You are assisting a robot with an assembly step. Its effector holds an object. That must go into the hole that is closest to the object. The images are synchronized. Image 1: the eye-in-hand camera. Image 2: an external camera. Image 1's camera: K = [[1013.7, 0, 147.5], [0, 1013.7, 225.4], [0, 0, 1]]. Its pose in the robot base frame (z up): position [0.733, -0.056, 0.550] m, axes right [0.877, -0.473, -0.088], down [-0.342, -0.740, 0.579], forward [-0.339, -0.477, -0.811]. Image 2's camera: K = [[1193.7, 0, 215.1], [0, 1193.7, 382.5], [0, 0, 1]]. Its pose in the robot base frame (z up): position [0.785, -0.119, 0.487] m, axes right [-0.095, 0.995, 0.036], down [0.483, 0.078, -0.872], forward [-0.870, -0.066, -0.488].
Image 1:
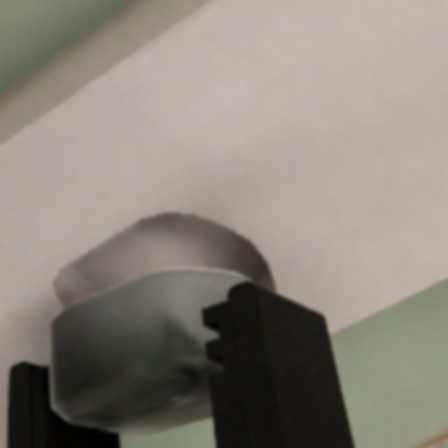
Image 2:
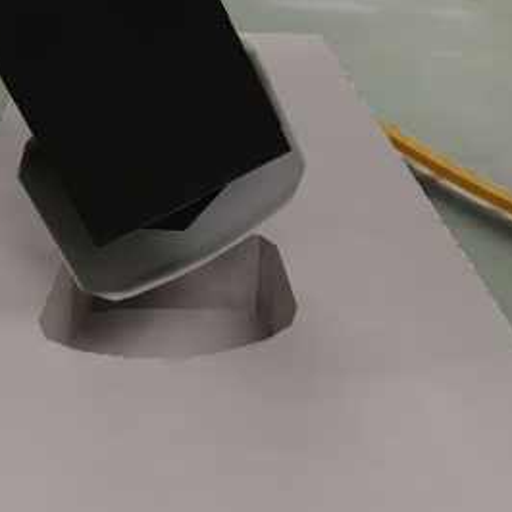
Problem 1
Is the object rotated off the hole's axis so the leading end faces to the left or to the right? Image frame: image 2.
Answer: Right
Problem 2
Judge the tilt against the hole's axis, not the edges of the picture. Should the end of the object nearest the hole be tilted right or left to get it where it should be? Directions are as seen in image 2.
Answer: left
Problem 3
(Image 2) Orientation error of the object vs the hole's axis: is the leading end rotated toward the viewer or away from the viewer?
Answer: Toward
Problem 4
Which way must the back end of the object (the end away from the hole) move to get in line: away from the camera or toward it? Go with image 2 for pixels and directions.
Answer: Toward it
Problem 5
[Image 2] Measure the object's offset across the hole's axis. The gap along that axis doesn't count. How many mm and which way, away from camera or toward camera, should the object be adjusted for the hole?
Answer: 2.1 mm away from the camera.
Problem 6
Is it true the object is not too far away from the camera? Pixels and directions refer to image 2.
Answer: Yes
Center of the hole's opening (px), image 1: [168, 289]
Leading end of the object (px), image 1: [166, 299]
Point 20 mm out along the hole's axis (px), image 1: [156, 392]
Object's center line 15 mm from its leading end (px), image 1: [176, 411]
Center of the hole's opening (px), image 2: [167, 287]
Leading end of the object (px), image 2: [201, 232]
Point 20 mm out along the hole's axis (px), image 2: [171, 71]
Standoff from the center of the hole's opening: 6.4 mm
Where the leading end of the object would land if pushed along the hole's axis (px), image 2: [198, 297]
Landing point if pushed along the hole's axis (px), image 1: [169, 269]
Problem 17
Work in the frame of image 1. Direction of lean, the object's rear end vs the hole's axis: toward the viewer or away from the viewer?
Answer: Away
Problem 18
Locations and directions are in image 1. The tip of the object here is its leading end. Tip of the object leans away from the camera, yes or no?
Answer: No
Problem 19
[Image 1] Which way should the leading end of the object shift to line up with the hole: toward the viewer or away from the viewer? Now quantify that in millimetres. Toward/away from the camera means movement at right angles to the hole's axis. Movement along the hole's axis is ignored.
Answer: Away, 3.6 mm
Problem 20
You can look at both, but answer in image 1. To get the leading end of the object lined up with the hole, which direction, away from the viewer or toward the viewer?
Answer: Away
